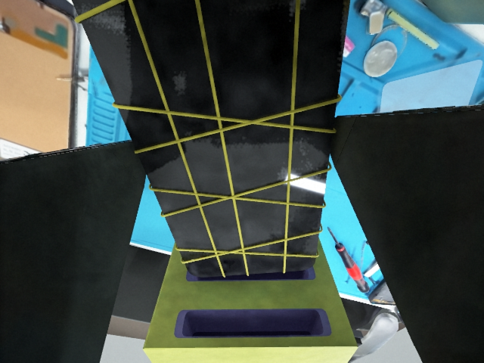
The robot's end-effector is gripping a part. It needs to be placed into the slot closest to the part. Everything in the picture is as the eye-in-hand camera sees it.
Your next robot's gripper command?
Swing the part's tail end 5° right, pivoting on its leading end. Move the part 11 mm away from the camera. Then guide it straight in.
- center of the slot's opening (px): (250,270)
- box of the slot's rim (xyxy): [191, 261, 310, 280]
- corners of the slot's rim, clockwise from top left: (195,262), (305,261), (310,279), (191,280)
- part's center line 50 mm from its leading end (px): (243,209)
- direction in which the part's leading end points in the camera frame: [0.11, 0.80, 0.58]
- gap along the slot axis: 19 mm
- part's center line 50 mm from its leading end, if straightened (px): (252,208)
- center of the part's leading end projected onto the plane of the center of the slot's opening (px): (251,286)
